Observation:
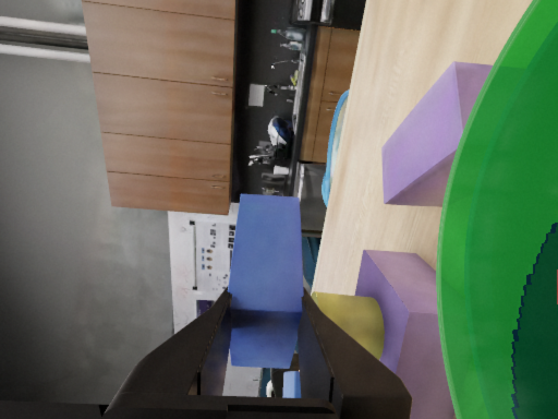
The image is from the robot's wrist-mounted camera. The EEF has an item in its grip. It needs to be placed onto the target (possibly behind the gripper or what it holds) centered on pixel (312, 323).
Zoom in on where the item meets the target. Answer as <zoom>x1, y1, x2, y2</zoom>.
<zoom>150, 160, 400, 410</zoom>
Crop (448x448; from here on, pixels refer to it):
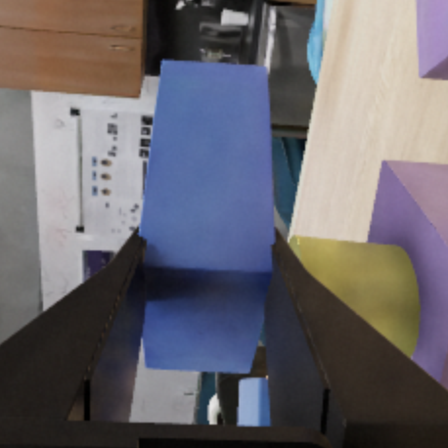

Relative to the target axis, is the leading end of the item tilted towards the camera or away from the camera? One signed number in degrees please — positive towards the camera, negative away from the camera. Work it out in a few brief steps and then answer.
If it were straight, the item would be seen about 83° from end-on
It's seen about 84° from end-on
Its rear end leans 84 - 83 = 1° away from the camera, so its leading end points towards the camera
=> +1

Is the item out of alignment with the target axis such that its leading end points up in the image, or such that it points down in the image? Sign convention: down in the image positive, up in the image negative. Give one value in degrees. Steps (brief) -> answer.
Leading end at [259, 220]
30 mm back along its center line: [172, 216]
If it were straight, that would be at [172, 215]
The difference has a component of 0.9 px down in the image
At about 2.99 px/mm, that's 0.9 / 2.99 = 0.3 mm
Its rear end leans asin(0.3 / 30) = 1° that way, so its leading end points up in the image
=> -1
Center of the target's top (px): [291, 292]
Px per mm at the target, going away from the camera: 0.6
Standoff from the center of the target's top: 12.5 mm
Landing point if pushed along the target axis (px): [294, 222]
